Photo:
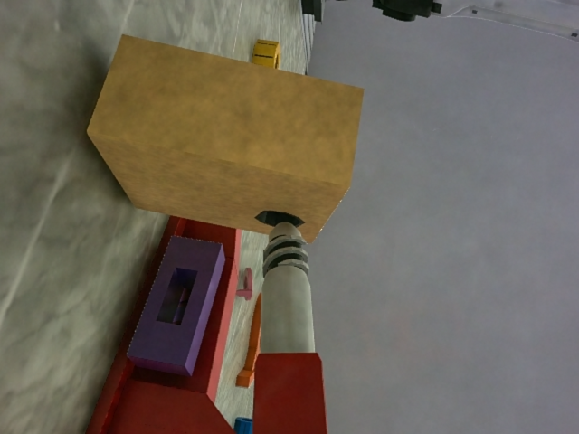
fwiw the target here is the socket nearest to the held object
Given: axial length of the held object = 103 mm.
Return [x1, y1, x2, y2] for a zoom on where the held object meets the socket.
[190, 150, 390, 350]
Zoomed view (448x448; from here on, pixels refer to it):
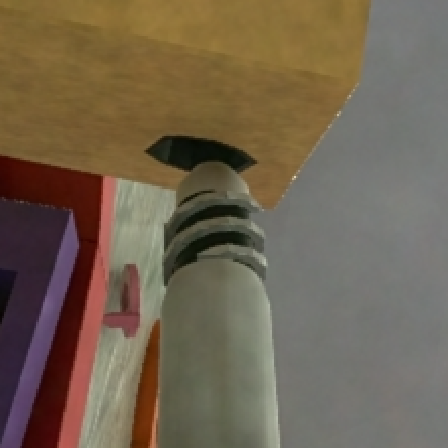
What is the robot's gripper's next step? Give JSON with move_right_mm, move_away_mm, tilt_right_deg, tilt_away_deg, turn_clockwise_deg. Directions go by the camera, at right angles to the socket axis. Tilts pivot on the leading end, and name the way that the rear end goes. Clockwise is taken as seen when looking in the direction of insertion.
{"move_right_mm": -2.3, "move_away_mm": 5.1, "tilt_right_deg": -8, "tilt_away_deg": 28, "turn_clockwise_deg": 0}
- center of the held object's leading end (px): [212, 176]
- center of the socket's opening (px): [200, 156]
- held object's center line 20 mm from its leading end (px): [214, 281]
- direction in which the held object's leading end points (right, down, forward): [-0.02, -0.69, 0.72]
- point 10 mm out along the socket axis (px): [188, 218]
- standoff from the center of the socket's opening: 4.3 mm
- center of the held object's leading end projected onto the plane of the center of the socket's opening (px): [217, 149]
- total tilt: 29.4°
